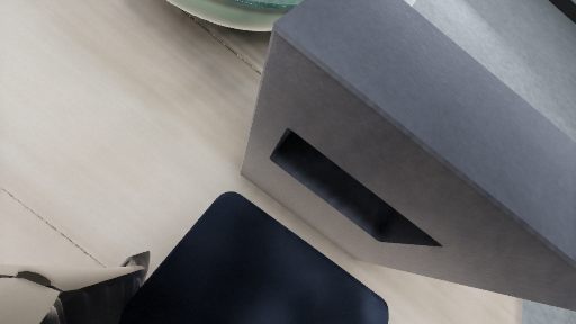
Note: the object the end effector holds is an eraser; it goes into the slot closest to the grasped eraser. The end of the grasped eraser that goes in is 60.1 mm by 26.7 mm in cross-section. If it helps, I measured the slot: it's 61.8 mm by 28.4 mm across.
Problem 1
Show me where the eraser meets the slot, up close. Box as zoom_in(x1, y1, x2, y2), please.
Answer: zoom_in(150, 4, 470, 324)
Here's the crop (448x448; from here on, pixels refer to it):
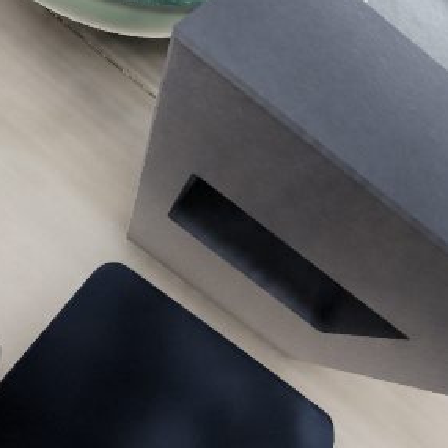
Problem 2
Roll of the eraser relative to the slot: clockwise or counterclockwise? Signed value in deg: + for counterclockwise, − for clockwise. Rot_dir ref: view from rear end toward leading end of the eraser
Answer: -4
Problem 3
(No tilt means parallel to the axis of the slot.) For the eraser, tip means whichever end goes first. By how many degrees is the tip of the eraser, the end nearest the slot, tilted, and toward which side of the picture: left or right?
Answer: 2° to the right
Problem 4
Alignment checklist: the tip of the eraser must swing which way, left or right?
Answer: left
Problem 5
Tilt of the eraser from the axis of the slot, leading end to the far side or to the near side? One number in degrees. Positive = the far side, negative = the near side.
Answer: -8
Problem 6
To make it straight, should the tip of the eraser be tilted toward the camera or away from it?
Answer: The tip should be tilted 8° away from the camera.
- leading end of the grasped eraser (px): (211, 327)
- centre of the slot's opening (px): (269, 268)
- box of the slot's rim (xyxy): [166, 171, 412, 340]
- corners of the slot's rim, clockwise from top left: (192, 171), (412, 340), (321, 333), (166, 216)
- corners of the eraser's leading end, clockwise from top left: (113, 255), (340, 420), (269, 370), (114, 259)
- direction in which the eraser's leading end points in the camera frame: [0.56, -0.78, 0.29]
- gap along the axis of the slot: 21.4 mm
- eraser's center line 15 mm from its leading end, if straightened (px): (175, 391)
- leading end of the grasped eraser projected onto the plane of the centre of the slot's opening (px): (250, 256)
